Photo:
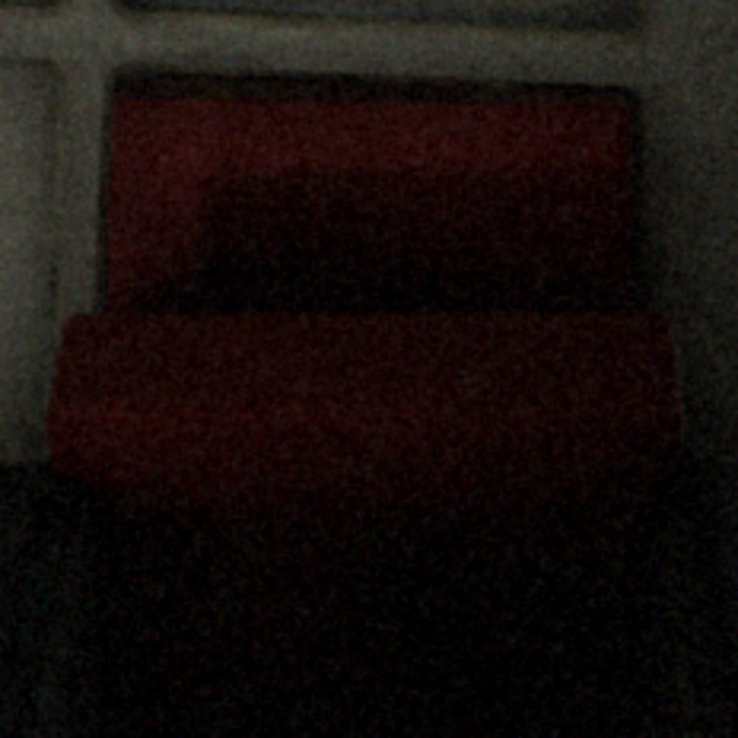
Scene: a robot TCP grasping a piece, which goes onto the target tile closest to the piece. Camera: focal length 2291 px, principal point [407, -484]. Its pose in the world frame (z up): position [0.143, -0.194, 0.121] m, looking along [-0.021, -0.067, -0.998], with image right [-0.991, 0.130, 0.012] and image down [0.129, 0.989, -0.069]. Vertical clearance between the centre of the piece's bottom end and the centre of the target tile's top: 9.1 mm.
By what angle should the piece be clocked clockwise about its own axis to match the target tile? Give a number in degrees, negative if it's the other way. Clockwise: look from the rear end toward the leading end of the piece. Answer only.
+1.9
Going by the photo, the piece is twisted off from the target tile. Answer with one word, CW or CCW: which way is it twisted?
CCW
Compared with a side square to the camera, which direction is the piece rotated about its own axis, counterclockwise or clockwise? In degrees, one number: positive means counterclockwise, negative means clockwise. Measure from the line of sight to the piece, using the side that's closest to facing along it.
+2.1
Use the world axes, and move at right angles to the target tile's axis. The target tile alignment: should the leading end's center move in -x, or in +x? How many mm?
-x, 0.2 mm
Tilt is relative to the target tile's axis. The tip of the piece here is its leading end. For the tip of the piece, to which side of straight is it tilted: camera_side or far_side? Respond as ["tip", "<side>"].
["tip", "camera_side"]
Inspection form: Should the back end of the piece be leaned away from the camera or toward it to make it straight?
The back end should be leaned 32.4° toward the camera.
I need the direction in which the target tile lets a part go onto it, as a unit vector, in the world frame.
[0.00, 0.00, -1.00]
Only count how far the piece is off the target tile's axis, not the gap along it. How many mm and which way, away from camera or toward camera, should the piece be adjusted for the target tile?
3.6 mm toward the camera.
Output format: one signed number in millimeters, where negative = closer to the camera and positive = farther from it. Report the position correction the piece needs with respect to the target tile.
-3.6
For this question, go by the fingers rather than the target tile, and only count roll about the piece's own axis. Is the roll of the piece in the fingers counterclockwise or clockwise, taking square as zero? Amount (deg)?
Counterclockwise, 2.0 degrees
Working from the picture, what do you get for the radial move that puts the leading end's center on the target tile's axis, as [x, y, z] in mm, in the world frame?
[-0.2, -3.6, 0.0]
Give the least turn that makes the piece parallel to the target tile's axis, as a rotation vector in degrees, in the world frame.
[32, -5, 0]
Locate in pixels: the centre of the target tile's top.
[367, 368]
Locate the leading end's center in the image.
[372, 515]
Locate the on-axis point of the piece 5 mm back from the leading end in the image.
[369, 617]
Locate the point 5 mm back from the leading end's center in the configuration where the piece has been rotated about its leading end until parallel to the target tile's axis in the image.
[372, 559]
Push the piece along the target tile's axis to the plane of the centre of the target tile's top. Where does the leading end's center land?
[373, 444]
